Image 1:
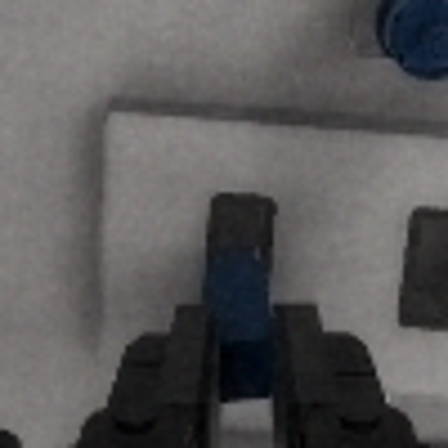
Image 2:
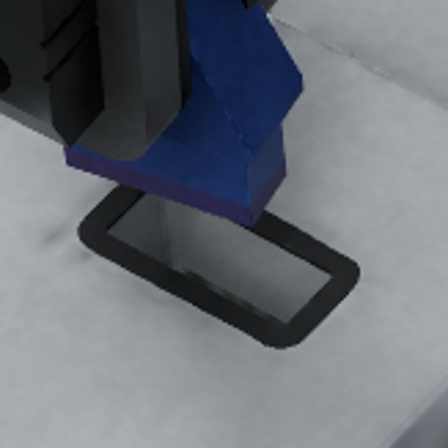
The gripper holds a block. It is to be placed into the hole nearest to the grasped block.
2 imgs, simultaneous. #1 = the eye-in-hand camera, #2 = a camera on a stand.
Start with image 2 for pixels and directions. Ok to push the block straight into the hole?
Not yet. Twist the block 11.0° clockwise, as seen from its tail end. Move the block 3 mm right and 2 mm to the near side. Then slide it straight in.
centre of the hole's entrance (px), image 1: (238, 257)
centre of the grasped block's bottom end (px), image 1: (241, 295)
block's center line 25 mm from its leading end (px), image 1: (244, 364)
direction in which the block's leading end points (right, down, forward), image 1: [-0.05, -0.30, 0.95]
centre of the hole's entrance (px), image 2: (218, 252)
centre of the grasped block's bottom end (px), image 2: (176, 170)
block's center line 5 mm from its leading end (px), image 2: (170, 132)
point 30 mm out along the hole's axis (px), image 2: (190, 16)
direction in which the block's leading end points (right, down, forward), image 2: [0.09, 0.65, 0.76]
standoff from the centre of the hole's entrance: 9 mm
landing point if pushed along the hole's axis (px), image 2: (185, 240)
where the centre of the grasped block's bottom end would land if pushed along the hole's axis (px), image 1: (240, 274)
